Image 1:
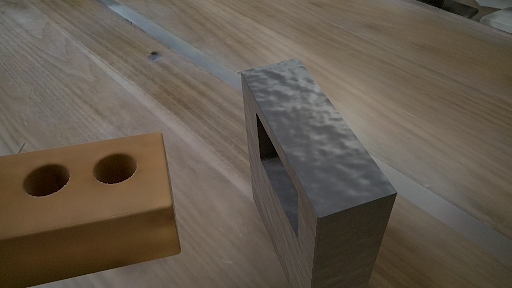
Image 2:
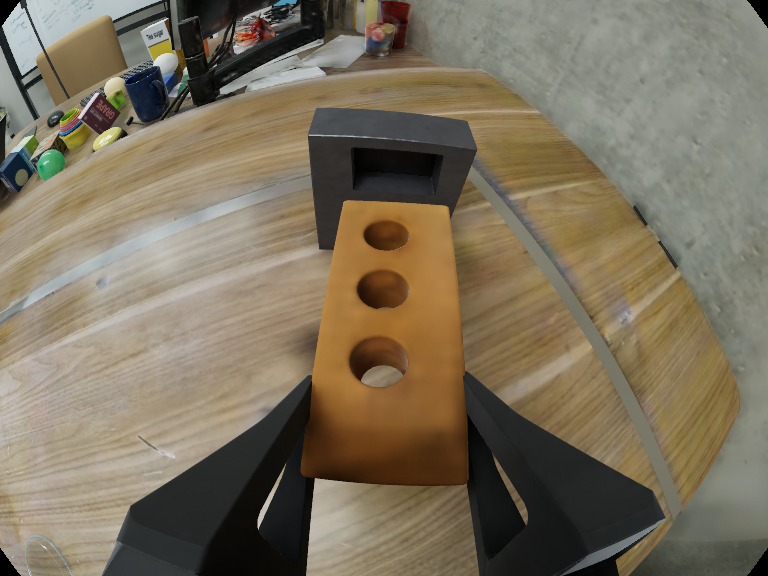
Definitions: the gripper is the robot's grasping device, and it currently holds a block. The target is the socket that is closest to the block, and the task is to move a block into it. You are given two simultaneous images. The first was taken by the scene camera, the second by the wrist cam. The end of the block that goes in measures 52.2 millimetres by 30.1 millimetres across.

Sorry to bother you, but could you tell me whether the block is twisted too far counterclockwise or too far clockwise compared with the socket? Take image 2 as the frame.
Counterclockwise

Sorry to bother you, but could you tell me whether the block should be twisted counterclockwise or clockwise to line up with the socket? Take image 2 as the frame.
Clockwise

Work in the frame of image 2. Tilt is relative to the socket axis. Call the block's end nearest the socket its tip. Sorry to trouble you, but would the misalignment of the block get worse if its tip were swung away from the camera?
Yes

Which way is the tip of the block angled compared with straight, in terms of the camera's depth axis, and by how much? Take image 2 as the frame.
Away from the camera, 5°

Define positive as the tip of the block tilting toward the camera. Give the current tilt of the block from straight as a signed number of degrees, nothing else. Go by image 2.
-5

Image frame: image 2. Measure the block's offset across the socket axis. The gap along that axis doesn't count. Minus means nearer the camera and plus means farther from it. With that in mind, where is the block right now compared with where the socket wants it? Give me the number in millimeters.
-9.0 mm

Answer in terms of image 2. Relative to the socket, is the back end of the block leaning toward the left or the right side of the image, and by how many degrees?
Toward the left side, 3 degrees

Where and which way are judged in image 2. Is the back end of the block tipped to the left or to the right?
left
